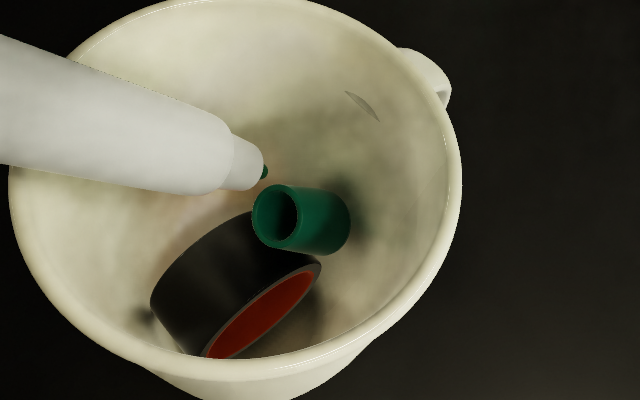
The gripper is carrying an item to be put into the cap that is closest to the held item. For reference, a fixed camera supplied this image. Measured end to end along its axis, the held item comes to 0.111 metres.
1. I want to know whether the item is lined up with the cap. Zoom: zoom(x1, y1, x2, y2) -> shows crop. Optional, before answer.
zoom(60, 20, 350, 310)
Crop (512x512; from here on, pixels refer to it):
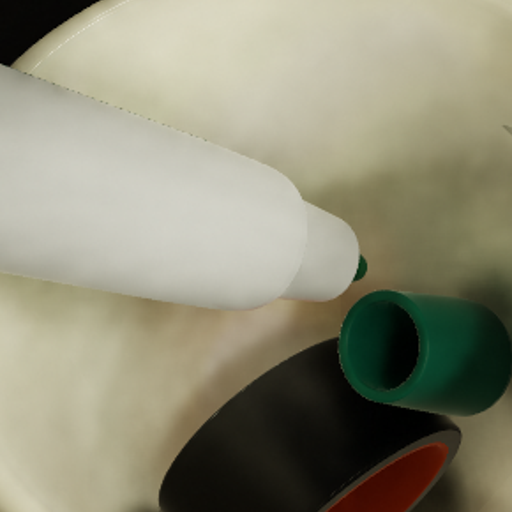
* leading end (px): x=358, y=268
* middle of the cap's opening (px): x=380, y=345
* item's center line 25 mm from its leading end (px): x=227, y=232
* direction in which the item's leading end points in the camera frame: [0.51, 0.12, 0.85]
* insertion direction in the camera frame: [0.55, 0.13, 0.82]
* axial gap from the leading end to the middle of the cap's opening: 9.9 mm
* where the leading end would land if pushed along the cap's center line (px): x=402, y=279

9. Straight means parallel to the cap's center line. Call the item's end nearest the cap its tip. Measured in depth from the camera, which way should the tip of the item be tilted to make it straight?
Toward the camera

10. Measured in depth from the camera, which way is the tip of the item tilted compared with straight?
Away from the camera

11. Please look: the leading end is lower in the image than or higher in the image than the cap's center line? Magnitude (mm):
9.8 mm higher

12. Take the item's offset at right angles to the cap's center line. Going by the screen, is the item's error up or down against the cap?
The error is up on the screen.

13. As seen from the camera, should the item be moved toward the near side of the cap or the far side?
far

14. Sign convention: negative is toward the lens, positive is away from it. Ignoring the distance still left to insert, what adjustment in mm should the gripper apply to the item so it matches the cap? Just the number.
1.4
